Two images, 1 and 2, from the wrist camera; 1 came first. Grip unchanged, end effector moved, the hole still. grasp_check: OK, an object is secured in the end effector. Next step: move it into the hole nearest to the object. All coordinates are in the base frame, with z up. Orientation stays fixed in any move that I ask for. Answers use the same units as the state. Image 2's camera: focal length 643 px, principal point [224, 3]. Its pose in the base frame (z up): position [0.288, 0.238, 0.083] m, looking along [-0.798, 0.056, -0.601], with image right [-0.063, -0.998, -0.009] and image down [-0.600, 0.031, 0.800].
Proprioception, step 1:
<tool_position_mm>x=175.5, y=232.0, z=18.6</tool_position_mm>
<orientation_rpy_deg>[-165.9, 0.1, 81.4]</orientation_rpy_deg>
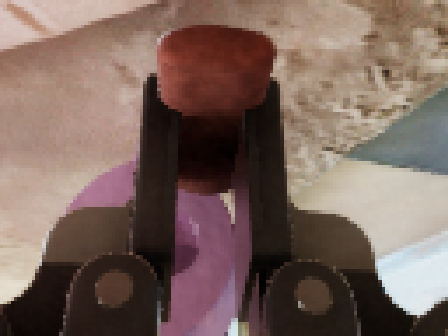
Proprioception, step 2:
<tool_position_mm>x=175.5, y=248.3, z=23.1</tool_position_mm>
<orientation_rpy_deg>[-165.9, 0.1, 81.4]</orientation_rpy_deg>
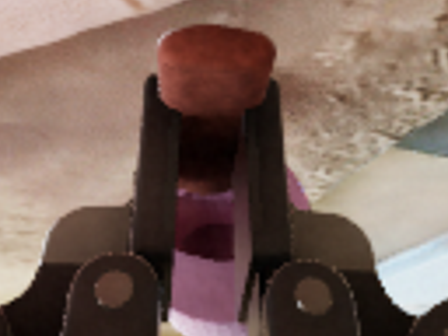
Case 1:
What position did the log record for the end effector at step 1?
x=175.5, y=232.0, z=18.6

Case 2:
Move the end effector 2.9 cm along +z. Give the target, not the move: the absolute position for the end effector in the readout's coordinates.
x=175.5, y=248.3, z=52.1
